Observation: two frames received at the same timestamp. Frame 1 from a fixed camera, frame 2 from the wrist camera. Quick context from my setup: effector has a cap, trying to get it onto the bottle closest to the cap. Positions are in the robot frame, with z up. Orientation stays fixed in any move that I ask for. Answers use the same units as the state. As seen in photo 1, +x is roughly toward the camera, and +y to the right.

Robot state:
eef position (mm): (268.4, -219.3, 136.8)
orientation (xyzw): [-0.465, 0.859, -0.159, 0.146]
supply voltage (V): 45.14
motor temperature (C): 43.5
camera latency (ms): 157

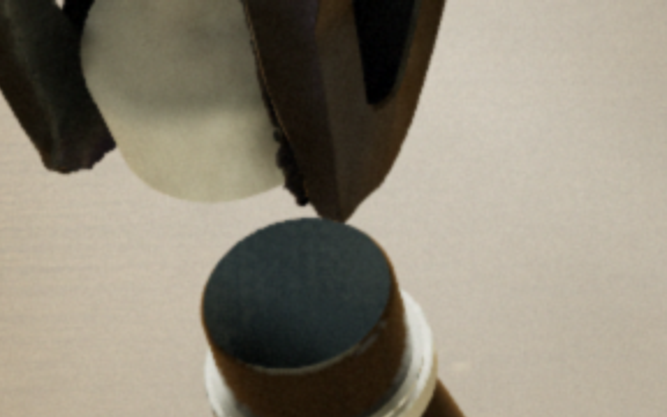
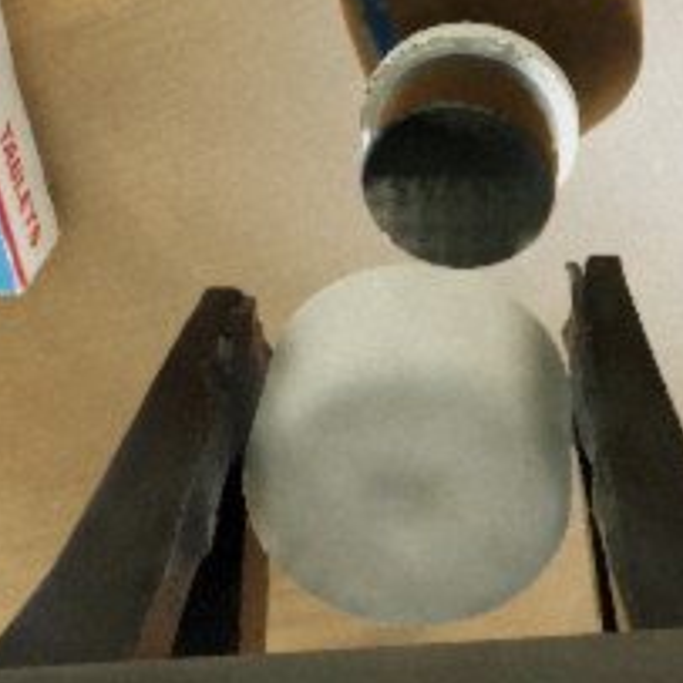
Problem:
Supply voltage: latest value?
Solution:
45.14 V

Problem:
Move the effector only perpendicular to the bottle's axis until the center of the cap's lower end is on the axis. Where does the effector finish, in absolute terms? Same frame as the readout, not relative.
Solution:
(268.7, -219.3, 136.8)

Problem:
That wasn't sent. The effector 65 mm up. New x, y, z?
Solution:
(268.4, -219.3, 201.8)
